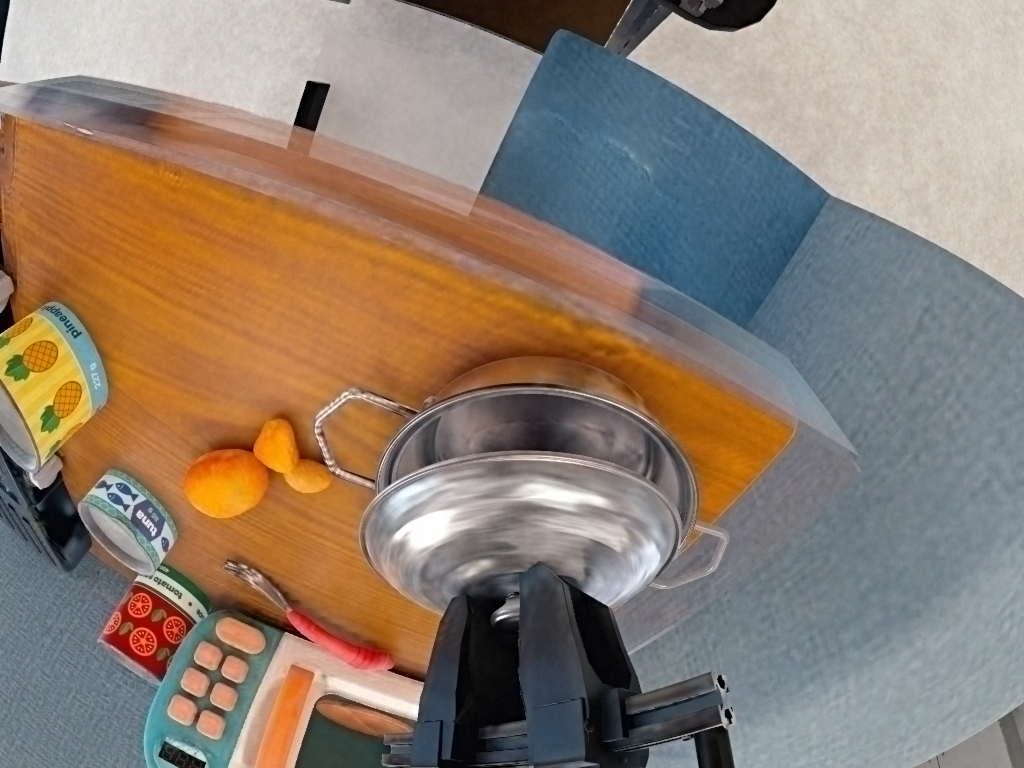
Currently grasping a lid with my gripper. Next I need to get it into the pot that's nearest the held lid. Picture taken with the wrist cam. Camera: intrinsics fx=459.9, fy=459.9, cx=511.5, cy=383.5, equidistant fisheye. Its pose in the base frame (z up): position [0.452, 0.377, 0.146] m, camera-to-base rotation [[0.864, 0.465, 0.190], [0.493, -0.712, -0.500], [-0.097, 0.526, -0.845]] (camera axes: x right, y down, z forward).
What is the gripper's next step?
Tilt the lid's back end 5.6° to the left and 6.4° toward the viewer, pivoting on its leading end. Shift the lid 3 mm to the right and 4 mm toward the viewer. Then slide it straight in.
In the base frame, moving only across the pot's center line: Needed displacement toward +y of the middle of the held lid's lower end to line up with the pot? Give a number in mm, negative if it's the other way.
5
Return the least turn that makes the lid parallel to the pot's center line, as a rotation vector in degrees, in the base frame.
[-3, -8, 0]
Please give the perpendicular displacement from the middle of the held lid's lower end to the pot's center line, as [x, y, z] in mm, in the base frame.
[0.6, 5.2, 0.0]
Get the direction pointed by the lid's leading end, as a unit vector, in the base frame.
[-0.14, 0.05, -0.99]
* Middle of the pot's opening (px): (534, 525)
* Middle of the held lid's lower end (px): (522, 553)
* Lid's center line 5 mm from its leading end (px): (522, 568)
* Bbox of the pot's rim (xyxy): [379, 391, 692, 605]
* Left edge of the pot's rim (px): (381, 506)
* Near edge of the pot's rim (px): (547, 391)
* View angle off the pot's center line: 49.4°
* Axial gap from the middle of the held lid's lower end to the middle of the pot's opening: 8 mm
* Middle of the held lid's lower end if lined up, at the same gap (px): (532, 545)
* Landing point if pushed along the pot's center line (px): (524, 533)
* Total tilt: 8.5°
